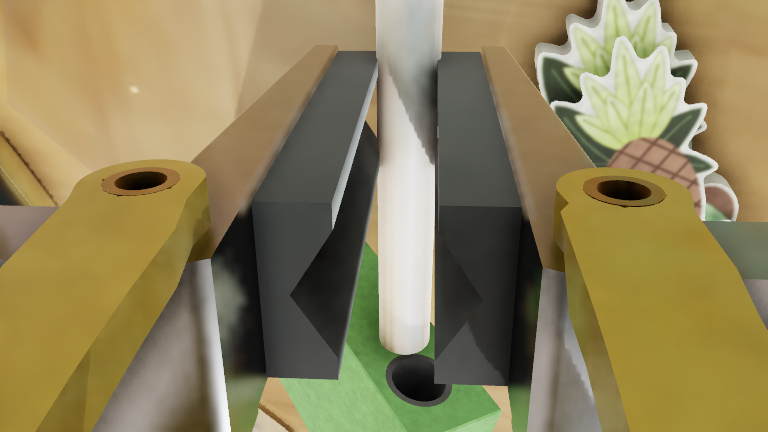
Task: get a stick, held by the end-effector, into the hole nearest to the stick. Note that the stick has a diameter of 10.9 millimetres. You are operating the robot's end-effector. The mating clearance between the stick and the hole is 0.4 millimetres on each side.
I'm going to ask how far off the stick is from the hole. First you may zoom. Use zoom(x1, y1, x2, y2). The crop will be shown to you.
zoom(310, 152, 590, 432)
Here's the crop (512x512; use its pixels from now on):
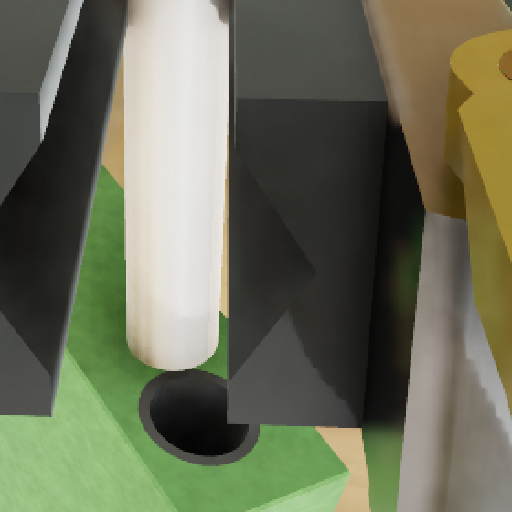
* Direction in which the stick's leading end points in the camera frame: [0.00, 0.83, 0.56]
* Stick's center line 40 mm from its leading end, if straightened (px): [256, 70]

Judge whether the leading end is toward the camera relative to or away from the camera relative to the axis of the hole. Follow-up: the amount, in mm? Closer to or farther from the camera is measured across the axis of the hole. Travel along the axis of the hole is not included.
Away, 8.4 mm

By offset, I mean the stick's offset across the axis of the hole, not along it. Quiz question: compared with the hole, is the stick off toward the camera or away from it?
Away from it
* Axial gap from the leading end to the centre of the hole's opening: 1.6 mm
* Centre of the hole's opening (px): [199, 415]
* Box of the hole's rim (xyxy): [149, 377, 248, 456]
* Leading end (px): [172, 341]
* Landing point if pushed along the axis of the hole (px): [169, 350]
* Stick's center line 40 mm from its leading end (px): [176, 58]
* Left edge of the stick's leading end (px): [128, 333]

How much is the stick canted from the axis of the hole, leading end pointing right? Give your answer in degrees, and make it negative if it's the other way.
12

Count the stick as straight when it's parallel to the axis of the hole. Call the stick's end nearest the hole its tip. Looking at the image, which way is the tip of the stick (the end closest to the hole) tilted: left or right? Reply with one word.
right
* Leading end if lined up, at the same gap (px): [202, 406]
